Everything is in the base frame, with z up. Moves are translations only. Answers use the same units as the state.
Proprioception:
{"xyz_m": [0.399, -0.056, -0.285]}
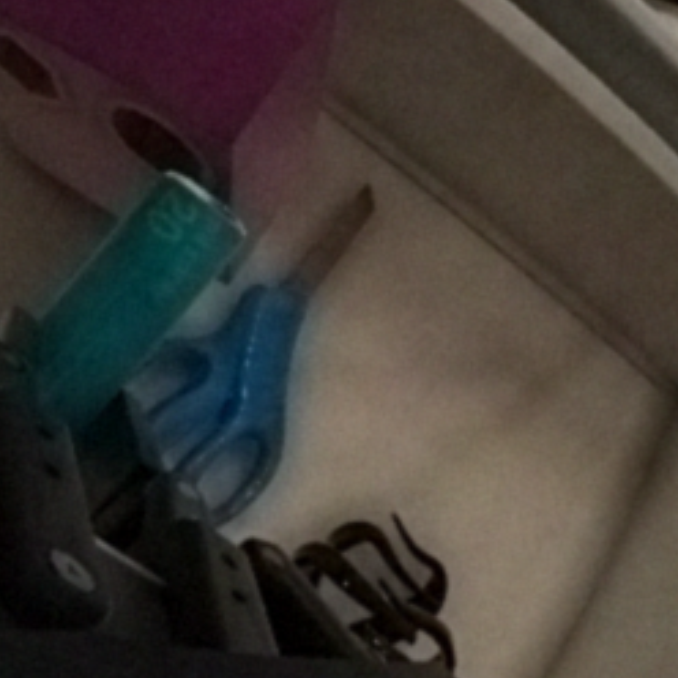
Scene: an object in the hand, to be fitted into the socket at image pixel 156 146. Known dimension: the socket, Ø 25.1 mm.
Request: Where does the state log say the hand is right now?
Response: [0.399, -0.056, -0.285]
